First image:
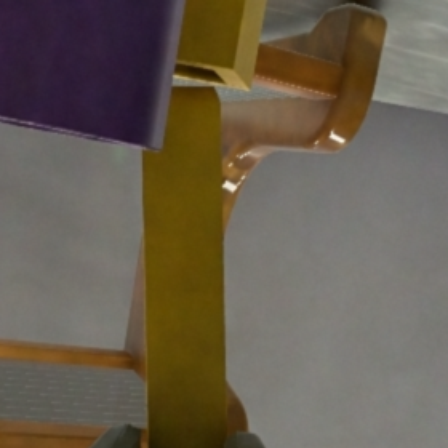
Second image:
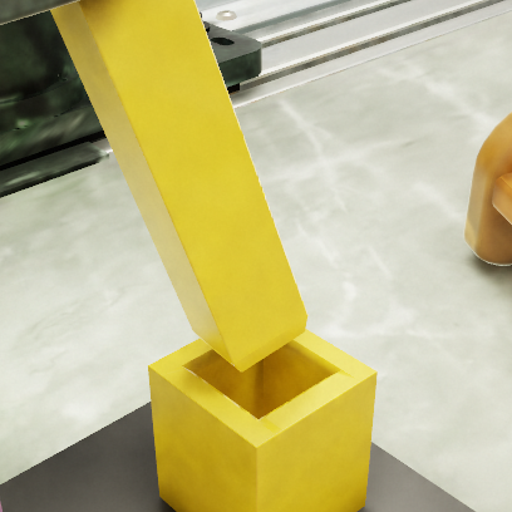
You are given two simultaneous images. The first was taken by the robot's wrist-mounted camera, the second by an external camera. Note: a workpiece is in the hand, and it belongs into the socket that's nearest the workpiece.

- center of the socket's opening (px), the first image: (172, 69)
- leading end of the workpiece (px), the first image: (179, 96)
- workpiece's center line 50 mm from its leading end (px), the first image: (185, 369)
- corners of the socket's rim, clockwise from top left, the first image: (115, 52), (210, 69), (224, 83), (139, 68)
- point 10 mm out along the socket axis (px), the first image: (163, 125)
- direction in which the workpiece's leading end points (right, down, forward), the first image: [-0.02, -1.00, 0.00]
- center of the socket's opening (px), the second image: (260, 367)
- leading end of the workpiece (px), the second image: (254, 338)
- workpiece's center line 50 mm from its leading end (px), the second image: (135, 41)
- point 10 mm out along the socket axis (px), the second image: (260, 316)
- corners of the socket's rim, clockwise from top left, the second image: (186, 365), (263, 323), (337, 369), (258, 418)
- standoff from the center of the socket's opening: 4.5 mm
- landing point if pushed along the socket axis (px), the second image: (255, 360)
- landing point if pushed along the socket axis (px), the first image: (183, 71)
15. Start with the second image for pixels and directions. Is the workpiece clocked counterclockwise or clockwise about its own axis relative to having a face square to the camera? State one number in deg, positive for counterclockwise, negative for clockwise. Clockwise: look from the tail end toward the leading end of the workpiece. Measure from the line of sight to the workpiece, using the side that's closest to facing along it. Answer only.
18.9
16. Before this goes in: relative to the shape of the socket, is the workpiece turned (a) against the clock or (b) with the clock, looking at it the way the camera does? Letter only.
b
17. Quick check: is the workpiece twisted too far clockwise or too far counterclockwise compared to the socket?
clockwise
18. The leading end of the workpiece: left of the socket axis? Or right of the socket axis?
left
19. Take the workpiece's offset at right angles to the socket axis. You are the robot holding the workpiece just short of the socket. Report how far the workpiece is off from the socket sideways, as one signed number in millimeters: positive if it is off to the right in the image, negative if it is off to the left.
-0.9 mm
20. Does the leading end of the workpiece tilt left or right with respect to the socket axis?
right
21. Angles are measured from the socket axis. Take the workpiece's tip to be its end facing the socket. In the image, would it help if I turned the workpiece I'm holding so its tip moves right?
No
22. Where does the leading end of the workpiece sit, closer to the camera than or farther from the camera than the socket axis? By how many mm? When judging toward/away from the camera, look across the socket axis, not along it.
farther, 1.8 mm
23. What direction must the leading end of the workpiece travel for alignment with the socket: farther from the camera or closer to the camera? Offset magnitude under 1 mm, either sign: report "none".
closer
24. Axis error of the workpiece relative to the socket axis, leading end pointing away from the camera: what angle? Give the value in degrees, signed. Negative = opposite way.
-1.4
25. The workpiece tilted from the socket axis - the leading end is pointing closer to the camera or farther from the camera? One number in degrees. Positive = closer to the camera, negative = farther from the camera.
1.4
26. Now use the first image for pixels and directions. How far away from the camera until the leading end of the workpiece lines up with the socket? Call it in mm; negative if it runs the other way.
-0.1
